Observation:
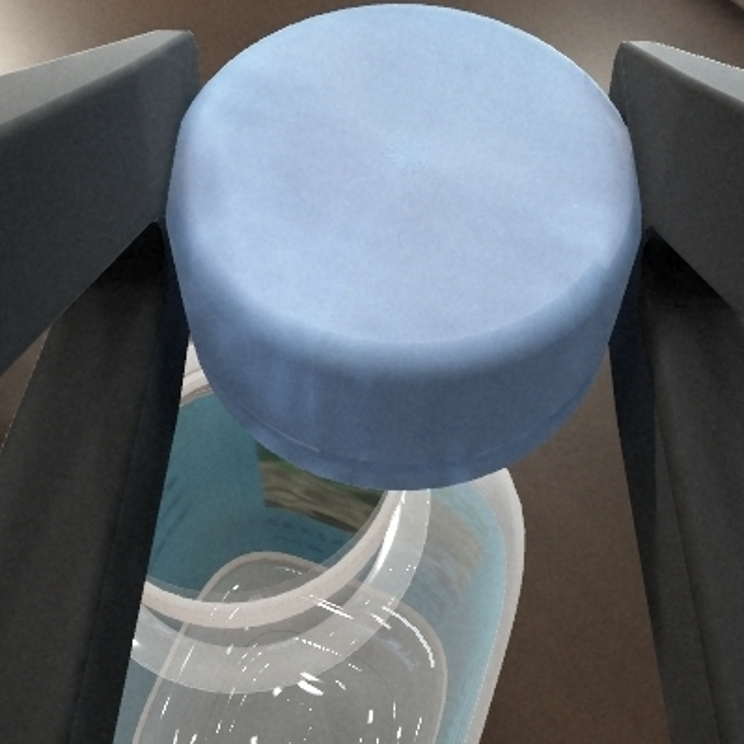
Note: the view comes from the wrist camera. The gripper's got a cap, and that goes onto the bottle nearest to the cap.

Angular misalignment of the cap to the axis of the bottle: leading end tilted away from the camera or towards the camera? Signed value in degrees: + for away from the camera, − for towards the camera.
-4

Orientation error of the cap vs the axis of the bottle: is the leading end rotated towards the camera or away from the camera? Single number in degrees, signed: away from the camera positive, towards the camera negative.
-4

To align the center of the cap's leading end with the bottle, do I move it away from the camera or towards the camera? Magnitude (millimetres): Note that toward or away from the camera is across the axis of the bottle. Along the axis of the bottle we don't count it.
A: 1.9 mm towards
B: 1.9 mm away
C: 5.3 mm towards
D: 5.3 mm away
C

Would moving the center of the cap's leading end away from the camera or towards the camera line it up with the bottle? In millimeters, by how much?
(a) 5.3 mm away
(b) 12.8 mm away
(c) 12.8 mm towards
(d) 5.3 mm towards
d

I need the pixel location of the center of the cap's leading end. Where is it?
[399, 291]

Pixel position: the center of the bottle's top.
[238, 422]

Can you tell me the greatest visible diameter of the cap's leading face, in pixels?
419 px

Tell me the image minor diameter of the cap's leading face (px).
359 px

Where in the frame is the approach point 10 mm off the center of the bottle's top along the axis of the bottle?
[228, 368]

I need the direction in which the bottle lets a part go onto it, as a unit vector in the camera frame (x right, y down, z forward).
[-0.04, 0.61, 0.79]

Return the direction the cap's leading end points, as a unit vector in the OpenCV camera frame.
[-0.02, 0.66, 0.75]

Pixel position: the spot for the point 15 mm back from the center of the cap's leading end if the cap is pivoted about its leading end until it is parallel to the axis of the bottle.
[411, 176]

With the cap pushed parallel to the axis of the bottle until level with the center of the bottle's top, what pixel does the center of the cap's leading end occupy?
[393, 351]
